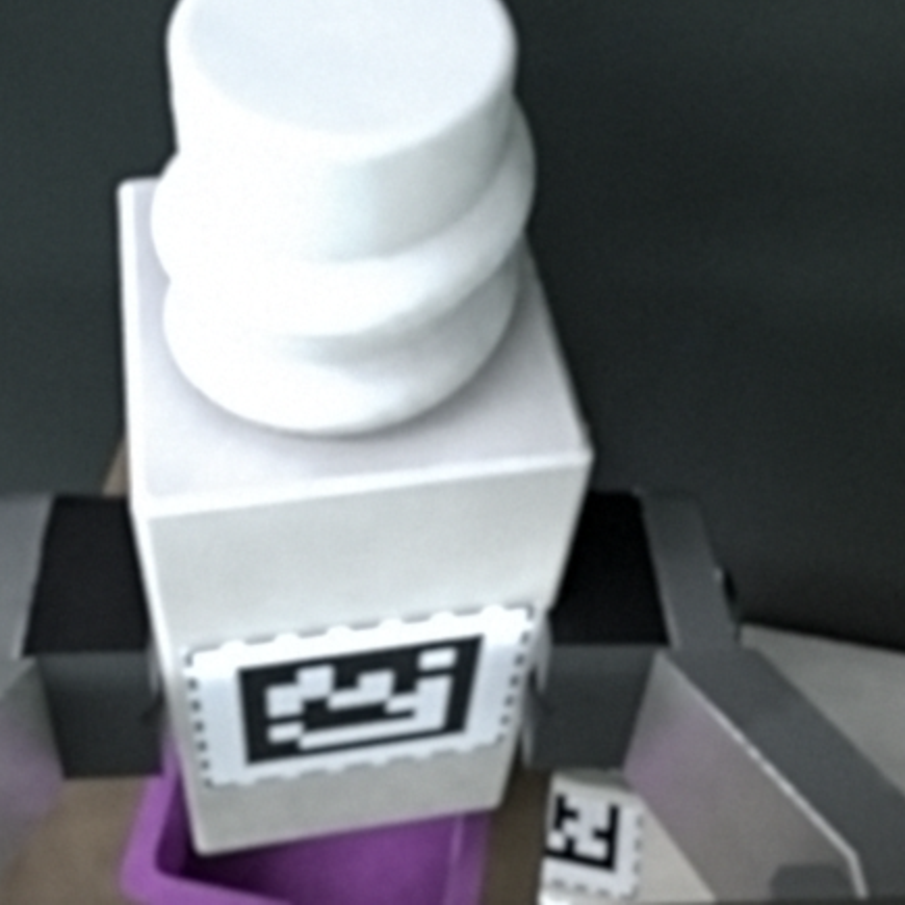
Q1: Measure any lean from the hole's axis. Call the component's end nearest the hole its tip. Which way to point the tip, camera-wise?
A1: Away from the camera.
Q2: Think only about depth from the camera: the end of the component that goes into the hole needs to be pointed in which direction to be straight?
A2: Away from the camera
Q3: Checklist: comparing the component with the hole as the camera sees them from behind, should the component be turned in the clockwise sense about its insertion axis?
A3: Yes
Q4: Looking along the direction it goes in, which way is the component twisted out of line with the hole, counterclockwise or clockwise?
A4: It's twisted 20° counterclockwise out of line.
